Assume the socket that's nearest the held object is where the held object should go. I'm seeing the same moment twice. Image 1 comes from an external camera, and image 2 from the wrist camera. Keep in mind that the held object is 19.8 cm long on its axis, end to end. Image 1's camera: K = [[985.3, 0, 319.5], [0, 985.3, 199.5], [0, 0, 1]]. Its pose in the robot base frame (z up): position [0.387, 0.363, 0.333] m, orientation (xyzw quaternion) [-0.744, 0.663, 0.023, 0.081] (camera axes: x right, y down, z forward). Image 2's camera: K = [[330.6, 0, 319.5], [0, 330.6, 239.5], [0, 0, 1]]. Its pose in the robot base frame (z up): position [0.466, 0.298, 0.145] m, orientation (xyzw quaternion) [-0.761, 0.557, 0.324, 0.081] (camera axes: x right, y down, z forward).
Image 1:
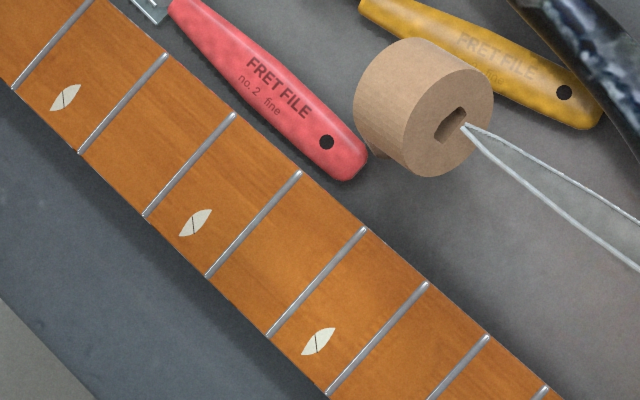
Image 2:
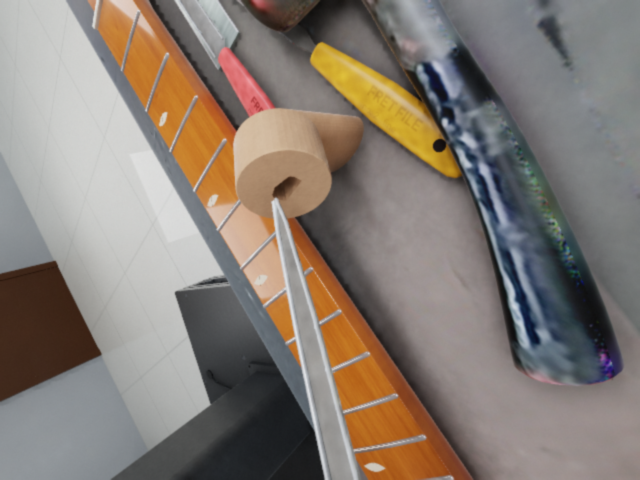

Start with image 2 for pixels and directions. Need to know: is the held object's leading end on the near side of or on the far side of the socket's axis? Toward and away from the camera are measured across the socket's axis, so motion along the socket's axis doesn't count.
Near side

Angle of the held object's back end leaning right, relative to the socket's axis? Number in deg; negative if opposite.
4

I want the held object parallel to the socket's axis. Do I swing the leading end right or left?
Right

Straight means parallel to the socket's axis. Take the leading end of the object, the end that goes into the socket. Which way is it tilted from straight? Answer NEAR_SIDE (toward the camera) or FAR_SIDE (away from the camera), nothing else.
NEAR_SIDE
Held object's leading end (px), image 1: (463,126)
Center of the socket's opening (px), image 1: (449,124)
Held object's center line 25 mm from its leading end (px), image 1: (531,172)
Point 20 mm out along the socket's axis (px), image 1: (498,156)
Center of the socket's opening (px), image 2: (285,188)
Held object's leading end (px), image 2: (274,200)
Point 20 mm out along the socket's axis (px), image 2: (292,232)
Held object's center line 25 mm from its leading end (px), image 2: (290,265)
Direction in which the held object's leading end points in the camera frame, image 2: [-0.25, -0.82, 0.52]
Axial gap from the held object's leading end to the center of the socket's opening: 8.7 mm
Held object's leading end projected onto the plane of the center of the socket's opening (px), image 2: (272,181)
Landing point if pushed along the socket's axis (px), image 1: (442,112)

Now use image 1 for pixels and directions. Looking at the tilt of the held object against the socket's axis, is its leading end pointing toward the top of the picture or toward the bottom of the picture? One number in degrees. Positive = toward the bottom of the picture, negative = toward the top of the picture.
-1

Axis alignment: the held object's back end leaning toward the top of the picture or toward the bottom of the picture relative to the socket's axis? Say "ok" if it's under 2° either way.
ok
